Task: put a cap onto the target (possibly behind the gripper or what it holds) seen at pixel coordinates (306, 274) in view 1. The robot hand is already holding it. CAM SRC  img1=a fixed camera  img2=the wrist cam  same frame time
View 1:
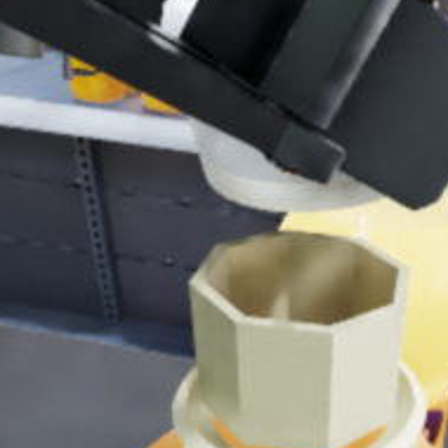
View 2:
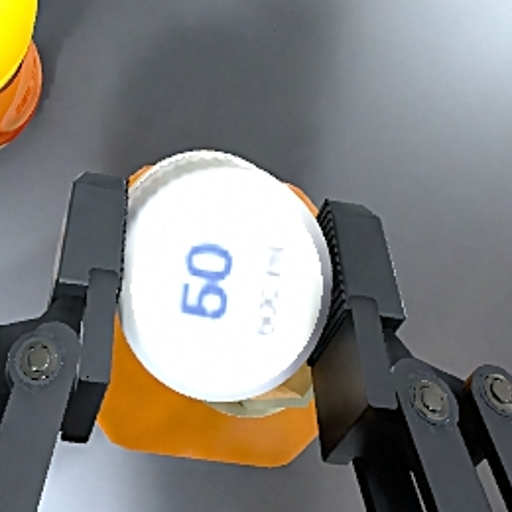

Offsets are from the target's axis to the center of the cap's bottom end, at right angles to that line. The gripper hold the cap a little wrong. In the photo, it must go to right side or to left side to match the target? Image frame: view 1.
Left side
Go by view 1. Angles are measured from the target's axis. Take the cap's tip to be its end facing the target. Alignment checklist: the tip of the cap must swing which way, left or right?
left
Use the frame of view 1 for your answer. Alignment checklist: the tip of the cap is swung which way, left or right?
right
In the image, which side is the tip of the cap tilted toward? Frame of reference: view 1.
Right
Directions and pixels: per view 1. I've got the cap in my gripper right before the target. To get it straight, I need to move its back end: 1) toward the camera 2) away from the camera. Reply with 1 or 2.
2
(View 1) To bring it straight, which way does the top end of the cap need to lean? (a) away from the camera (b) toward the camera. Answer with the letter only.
a
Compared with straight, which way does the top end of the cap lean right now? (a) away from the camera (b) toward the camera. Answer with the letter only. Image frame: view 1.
b
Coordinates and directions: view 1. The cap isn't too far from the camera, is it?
Yes, it is.
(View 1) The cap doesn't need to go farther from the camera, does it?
No, it doesn't.
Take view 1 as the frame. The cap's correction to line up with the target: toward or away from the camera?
Toward
